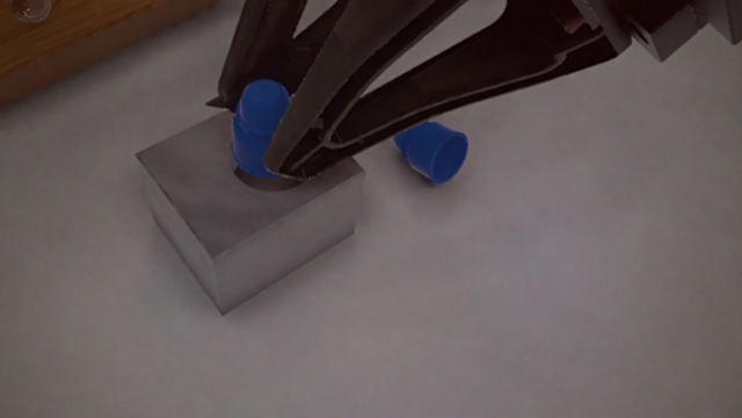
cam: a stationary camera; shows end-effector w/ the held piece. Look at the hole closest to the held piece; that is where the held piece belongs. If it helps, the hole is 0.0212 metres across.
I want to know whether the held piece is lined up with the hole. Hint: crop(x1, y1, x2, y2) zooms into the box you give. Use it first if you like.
crop(180, 60, 350, 230)
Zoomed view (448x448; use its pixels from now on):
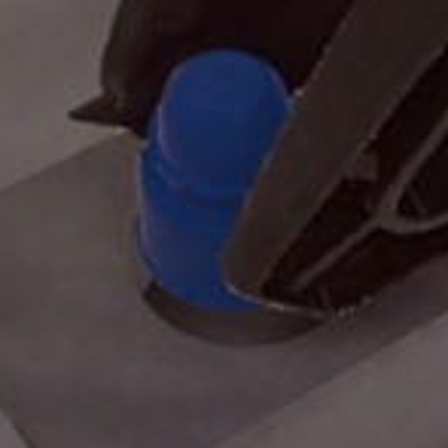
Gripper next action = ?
It's lined up and straight, so guide it straight in.
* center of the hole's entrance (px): [244, 250]
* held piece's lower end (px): [230, 235]
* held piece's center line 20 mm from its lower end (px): [224, 82]
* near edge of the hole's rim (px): [246, 347]
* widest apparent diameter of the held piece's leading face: 186 px
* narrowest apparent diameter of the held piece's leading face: 148 px
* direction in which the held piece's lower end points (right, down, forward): [-0.10, 0.53, 0.84]
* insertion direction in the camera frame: [-0.12, 0.53, 0.84]
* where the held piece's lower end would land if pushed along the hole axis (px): [231, 262]
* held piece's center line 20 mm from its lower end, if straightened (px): [228, 82]
